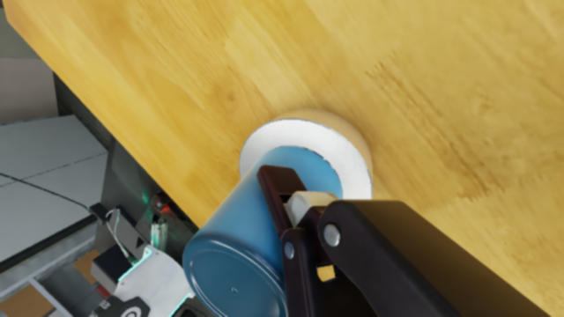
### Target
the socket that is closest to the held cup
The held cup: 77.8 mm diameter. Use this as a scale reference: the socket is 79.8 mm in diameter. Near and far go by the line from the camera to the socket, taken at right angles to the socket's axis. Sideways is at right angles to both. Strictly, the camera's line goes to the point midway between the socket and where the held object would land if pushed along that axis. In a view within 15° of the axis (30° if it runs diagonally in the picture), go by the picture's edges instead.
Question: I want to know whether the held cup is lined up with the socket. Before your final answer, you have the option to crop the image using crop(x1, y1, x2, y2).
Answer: crop(80, 7, 390, 317)
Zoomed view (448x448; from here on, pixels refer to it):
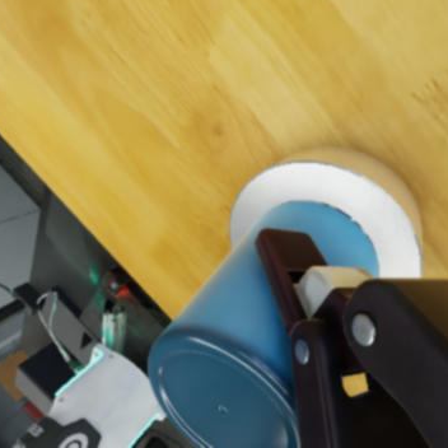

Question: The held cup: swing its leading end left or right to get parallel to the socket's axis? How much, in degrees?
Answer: 1 deg right

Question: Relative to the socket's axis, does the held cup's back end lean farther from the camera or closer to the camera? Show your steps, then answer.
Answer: If it were straight, the held cup would be seen about 41° from end-on
It's seen about 35° from end-on
Its back end leans 41 - 35 = 6° closer to the camera, so its leading end points farther from the camera
=> Closer

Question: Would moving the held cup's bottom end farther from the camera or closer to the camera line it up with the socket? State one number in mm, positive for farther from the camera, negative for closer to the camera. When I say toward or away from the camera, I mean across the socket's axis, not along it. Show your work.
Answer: Leading end at (307, 267), socket at (311, 259)
Gap along the axis ≈ 14.5 mm
Pushed straight in, it lands at (315, 253)
Its miss has a component of 7.1 px closer to the camera
Scale that way ≈ 1.27 px/mm
Offset = 7.1 / 1.27 = 5.6 mm
=> 5.6
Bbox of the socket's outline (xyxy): [256, 199, 378, 310]
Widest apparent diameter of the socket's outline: 130 px
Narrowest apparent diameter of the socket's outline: 101 px
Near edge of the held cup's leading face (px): (341, 212)
